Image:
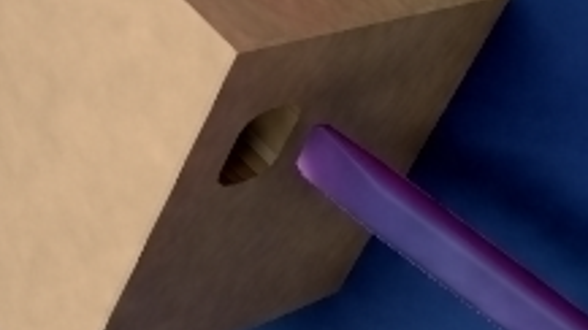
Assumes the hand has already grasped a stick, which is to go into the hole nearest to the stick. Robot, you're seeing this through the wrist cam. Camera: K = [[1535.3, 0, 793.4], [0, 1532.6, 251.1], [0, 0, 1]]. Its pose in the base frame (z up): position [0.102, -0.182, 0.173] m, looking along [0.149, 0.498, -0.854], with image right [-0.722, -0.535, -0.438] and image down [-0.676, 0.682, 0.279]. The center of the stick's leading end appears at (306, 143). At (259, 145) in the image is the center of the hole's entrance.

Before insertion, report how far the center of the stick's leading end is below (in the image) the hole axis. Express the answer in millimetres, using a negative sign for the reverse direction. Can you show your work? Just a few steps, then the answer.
Leading end at (306, 143), hole at (259, 145)
Gap along the axis ≈ 4.7 mm
Pushed straight in, it lands at (278, 116)
Its miss has a component of 34.7 px toward the top of the picture
Scale that way ≈ 8.97 px/mm
Offset = 34.7 / 8.97 = 3.9 mm
Answer: -3.9

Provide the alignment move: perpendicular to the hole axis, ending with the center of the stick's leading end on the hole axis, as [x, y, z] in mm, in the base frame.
[0.0, 4.4, 0.8]

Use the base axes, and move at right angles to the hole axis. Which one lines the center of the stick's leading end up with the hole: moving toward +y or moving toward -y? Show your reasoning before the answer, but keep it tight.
Move toward the bottom of the picture ≈ 3.9 mm, along [0.00, 0.76, 0.65]
Move away from the viewer ≈ 2.2 mm, along [0.00, 0.65, -0.76]
y: 3.9 × 0.76 + 2.2 × 0.65 = 4.4 mm
Answer: +y

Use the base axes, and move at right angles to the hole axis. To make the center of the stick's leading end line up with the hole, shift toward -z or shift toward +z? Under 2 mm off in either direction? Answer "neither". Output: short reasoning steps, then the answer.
Move toward the bottom of the picture ≈ 3.9 mm, along [0.00, 0.76, 0.65]
Move away from the viewer ≈ 2.2 mm, along [0.00, 0.65, -0.76]
z: 3.9 × 0.65 + 2.2 × -0.76 = 0.9 mm
Answer: neither

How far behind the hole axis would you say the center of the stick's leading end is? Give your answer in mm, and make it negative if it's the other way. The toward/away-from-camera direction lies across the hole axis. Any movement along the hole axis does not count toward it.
-2.2

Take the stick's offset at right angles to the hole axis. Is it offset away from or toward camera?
Toward

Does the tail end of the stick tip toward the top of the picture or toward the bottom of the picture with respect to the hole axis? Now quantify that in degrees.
Up, 7°

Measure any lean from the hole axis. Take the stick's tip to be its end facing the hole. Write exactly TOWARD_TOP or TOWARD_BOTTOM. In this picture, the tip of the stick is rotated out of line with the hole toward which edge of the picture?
TOWARD_BOTTOM

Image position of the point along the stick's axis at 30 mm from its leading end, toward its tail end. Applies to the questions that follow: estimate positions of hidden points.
(515, 300)
